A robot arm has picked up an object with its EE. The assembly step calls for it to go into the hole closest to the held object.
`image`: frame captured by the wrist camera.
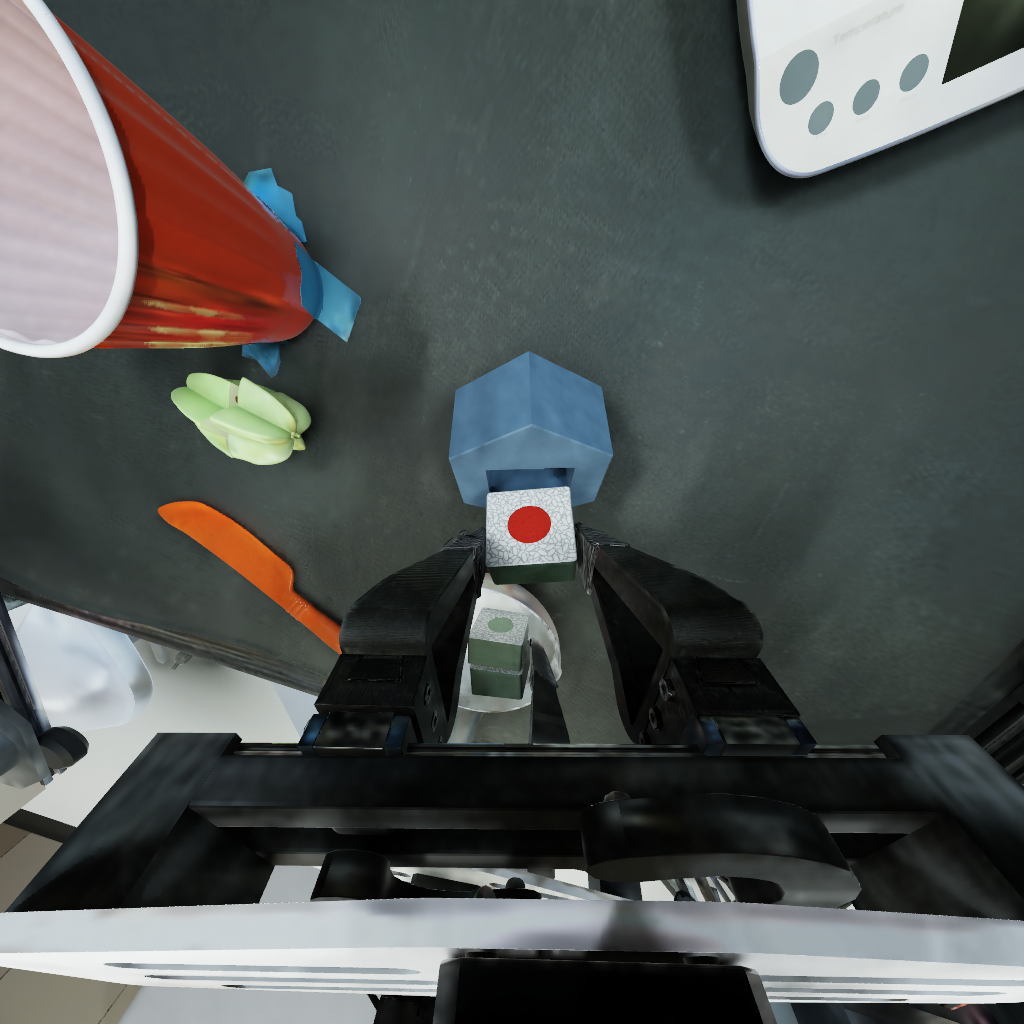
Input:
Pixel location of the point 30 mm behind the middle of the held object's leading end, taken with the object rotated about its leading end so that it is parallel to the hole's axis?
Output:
[531, 562]
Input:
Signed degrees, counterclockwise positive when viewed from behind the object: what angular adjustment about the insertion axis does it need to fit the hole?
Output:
-5
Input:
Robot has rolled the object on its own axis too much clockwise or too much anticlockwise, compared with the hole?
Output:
anticlockwise
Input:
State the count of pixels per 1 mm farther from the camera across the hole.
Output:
1.1
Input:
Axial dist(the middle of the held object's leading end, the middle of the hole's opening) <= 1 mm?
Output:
No
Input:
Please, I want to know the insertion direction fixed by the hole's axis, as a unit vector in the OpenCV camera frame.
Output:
[0.00, -0.89, 0.45]
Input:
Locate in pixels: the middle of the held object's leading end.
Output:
[529, 502]
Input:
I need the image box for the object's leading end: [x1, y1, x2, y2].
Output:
[486, 485, 569, 517]
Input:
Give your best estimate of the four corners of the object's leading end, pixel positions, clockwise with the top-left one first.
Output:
[486, 491], [569, 485], [568, 512], [494, 517]
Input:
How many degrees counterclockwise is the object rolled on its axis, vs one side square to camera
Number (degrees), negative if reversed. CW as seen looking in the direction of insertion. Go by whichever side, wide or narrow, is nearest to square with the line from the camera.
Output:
3
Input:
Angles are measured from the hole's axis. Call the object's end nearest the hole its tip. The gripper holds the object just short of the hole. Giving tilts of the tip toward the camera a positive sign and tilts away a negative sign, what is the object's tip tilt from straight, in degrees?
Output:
-7°
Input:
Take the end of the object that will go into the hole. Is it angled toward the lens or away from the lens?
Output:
Away from the lens
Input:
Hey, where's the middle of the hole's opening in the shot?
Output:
[529, 482]
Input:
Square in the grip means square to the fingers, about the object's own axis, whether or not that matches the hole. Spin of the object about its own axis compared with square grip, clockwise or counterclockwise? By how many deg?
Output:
Counterclockwise, 6°
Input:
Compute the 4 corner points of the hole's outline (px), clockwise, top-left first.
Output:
[485, 469], [575, 467], [568, 494], [490, 495]
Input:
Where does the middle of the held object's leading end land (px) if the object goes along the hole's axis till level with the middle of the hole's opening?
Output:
[529, 488]
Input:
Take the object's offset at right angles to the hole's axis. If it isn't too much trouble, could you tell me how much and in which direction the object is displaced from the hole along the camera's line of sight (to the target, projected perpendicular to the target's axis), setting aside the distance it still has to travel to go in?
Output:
5.2 mm away from the camera
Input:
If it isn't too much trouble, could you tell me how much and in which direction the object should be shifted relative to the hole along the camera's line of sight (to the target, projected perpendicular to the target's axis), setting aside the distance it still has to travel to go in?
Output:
5.2 mm toward the camera
